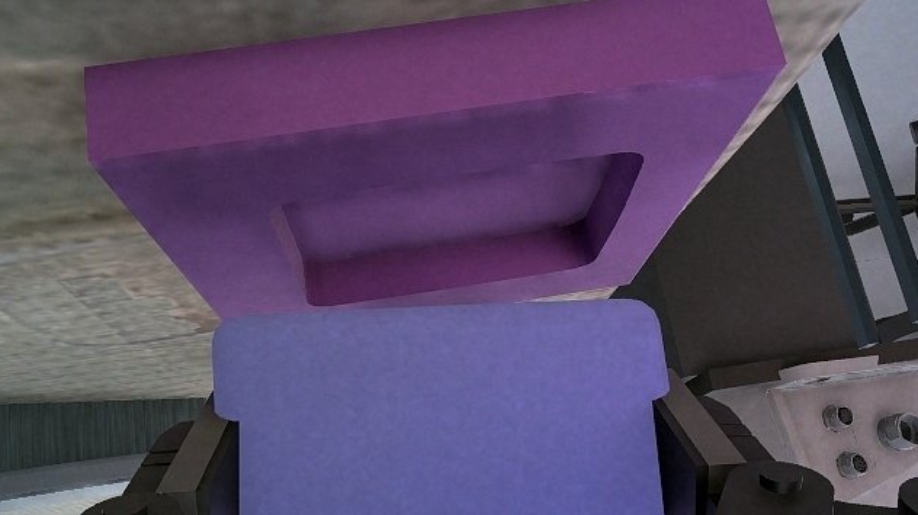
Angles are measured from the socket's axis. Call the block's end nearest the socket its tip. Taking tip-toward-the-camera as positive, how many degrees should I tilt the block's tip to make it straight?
-6 degrees
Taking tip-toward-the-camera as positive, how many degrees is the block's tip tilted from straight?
6 degrees
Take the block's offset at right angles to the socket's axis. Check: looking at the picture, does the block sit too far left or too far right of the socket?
Too far left
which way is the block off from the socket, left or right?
left
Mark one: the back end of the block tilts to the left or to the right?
left
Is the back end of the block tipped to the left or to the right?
left
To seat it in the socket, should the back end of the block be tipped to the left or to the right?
right
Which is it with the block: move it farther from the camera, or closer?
Move it farther from the camera, 20.5 mm.
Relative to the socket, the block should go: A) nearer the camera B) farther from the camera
B
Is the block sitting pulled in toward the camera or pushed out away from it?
Pulled in toward the camera, 20.5 mm.
